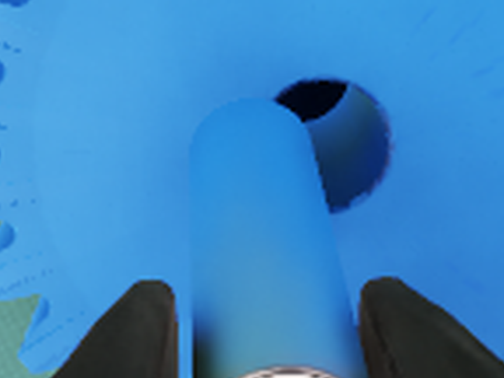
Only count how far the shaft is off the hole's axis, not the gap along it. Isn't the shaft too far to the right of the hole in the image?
No
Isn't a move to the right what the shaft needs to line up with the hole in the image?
Yes
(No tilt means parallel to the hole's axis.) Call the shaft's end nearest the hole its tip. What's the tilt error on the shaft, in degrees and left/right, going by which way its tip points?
2° left
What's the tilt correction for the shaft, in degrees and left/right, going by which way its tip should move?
2° right
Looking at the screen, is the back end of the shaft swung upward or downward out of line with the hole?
downward
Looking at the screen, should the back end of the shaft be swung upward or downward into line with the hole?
upward
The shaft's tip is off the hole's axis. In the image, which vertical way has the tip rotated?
Up
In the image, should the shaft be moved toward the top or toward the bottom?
Bottom
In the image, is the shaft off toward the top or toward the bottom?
Top
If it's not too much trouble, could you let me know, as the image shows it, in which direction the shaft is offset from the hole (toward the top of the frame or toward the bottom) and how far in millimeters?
Toward the top of the frame, 1.2 mm
